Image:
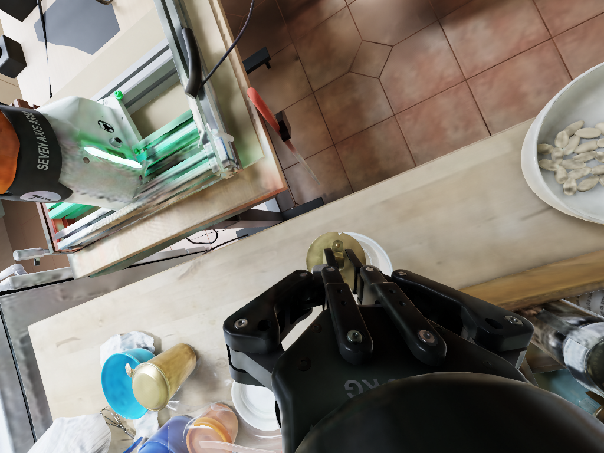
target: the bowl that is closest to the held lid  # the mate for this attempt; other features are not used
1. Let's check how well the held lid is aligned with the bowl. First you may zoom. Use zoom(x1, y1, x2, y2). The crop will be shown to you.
zoom(210, 160, 420, 370)
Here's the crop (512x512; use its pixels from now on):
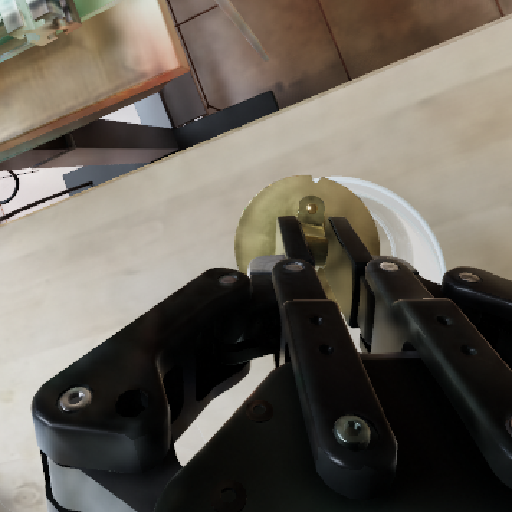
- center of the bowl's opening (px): (336, 289)
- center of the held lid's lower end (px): (305, 246)
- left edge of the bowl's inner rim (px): (242, 282)
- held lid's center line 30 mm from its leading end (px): (311, 253)
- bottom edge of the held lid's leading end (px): (306, 319)
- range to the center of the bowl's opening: 21.2 cm
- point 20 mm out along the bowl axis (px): (336, 304)
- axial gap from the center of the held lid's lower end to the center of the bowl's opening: 9.8 mm
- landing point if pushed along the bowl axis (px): (307, 241)
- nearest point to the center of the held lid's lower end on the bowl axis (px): (336, 296)
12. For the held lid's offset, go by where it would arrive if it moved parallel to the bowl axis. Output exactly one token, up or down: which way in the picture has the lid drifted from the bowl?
up
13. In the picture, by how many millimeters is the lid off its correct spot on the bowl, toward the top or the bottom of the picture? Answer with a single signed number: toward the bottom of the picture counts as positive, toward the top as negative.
-20.3 mm
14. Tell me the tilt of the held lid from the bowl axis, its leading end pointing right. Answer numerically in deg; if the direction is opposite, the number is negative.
-8
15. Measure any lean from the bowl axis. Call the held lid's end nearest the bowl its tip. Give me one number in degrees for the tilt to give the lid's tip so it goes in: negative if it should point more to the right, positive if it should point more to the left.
-8°
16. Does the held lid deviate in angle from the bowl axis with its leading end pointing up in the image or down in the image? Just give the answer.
down
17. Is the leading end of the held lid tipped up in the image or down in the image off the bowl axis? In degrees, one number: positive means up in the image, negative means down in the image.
-7
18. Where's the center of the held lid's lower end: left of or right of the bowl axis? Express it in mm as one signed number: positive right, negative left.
-12.7
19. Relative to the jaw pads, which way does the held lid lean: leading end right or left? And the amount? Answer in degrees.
right, 6 degrees
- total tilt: 11 degrees
